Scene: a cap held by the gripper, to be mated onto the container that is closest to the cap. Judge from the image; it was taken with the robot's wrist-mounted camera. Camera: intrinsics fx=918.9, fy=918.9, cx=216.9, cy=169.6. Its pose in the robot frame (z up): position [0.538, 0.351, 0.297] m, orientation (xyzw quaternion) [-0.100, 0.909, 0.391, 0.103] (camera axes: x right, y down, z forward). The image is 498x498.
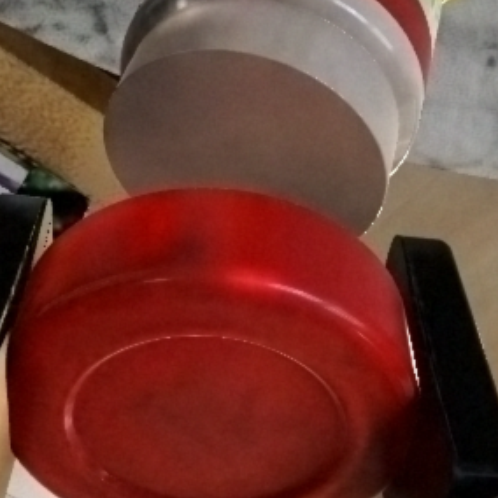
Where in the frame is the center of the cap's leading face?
(212, 335)

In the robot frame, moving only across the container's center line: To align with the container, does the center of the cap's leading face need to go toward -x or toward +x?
+x

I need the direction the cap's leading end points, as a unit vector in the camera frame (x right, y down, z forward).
[0.05, -0.61, 0.79]

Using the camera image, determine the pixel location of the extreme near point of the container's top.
(275, 59)

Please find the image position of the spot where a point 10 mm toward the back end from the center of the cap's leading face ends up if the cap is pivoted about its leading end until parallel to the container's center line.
(187, 411)

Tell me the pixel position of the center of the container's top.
(239, 167)

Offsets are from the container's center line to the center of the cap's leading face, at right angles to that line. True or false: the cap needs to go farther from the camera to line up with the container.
True

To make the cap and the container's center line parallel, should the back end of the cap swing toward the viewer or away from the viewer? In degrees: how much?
11° away

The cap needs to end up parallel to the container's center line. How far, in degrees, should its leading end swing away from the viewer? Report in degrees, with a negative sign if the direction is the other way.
-11

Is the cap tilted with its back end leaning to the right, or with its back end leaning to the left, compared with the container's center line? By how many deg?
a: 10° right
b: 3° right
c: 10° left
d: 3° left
a

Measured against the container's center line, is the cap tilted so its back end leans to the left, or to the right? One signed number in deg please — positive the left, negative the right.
-10

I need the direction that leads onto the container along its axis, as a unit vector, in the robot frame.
[0.00, 0.00, -1.00]

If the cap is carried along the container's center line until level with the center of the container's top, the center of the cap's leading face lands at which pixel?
(267, 170)

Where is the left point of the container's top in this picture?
(101, 119)

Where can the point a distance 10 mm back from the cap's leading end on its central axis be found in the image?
(207, 406)

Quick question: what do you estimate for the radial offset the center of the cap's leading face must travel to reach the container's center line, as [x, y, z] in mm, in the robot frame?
[3.7, 0.7, 0.0]

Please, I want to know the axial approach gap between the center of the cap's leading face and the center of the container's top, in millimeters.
27

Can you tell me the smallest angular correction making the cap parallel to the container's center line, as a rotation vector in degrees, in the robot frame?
[-10, 11, 0]
